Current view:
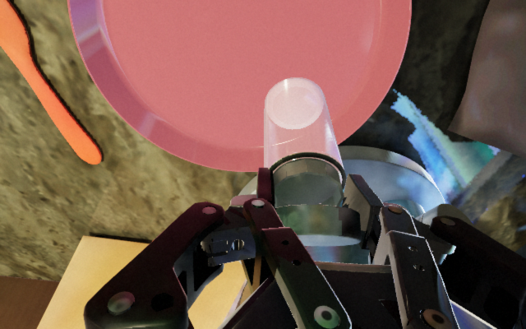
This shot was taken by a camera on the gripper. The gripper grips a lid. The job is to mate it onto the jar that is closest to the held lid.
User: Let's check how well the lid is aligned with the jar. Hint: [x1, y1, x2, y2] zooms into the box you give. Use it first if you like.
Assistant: [240, 130, 370, 260]
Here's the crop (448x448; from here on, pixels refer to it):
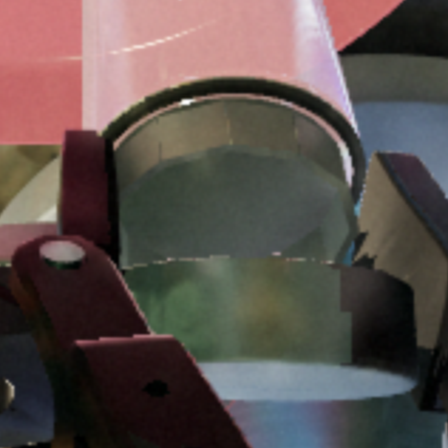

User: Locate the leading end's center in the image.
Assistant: (249, 291)

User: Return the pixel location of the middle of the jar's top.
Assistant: (228, 236)

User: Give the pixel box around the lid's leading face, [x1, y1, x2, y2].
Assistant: [94, 256, 412, 318]

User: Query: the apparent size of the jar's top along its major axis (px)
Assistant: 256 px

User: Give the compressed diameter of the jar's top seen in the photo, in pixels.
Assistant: 167 px

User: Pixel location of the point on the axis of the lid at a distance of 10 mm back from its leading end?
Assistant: (250, 365)

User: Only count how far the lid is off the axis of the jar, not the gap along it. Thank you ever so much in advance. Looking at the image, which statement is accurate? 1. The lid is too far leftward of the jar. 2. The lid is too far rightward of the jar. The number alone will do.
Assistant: 2

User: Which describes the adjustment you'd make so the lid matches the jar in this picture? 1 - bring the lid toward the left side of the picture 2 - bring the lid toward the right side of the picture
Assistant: 1

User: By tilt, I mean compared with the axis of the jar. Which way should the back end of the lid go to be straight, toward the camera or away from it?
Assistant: Toward the camera, by 27°.

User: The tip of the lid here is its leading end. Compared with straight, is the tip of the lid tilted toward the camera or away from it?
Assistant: The tip is tilted 27° toward the camera.
